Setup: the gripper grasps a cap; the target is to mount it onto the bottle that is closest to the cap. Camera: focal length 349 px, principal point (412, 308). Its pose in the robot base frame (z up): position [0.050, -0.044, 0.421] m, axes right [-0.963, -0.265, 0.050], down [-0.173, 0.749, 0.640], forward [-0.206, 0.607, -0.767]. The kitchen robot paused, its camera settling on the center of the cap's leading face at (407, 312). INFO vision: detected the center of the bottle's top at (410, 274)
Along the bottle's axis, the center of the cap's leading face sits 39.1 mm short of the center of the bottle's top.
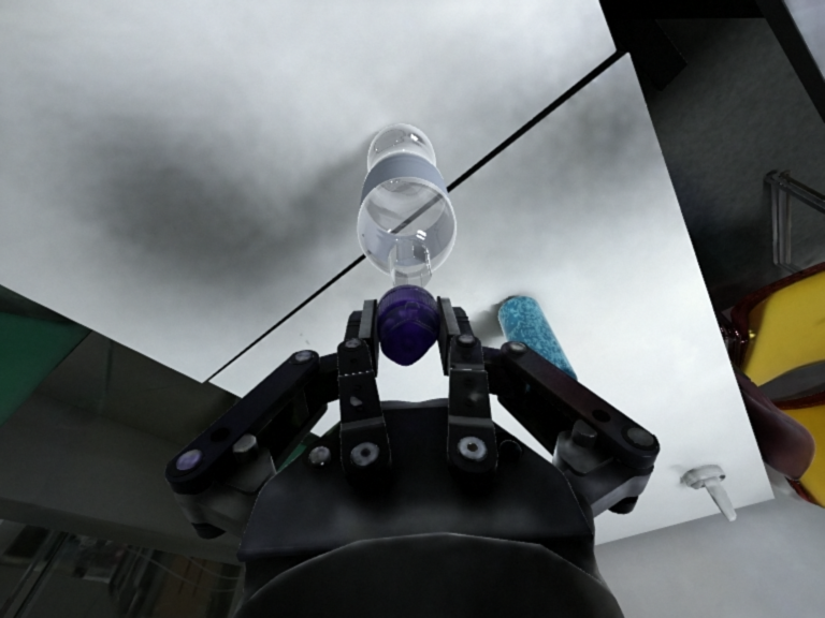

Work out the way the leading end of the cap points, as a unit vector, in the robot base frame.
[-0.06, 0.18, -0.98]

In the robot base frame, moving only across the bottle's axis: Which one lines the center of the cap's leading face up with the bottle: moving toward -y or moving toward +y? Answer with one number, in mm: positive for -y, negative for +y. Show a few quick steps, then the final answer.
Move to the right ≈ 2.9 mm, along [-0.95, -0.31, 0.00]
Move further from the camera ≈ 3.2 mm, along [-0.31, 0.95, 0.00]
y: 2.9 × -0.31 + 3.2 × 0.95 = 2.1 mm
Final answer: -2.1

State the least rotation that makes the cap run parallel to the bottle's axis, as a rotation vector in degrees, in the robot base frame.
[-11, -3, 0]

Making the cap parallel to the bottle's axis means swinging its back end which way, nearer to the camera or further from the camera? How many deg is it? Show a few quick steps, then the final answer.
If it were straight, the cap would be seen about 40° from end-on
It's seen about 29° from end-on
Its back end leans 40 - 29 = 11° nearer to the camera, so its leading end points further from the camera
Final answer: further, 11°

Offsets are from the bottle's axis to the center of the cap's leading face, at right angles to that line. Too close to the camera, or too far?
Too close.
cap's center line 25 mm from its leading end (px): (409, 340)
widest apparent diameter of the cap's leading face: 62 px
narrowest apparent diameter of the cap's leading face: 55 px
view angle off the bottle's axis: 34°
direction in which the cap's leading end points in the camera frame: [-0.04, -0.48, 0.88]
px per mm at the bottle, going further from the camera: 1.4
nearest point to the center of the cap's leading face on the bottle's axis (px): (413, 317)
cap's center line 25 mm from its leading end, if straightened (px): (409, 348)
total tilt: 11°
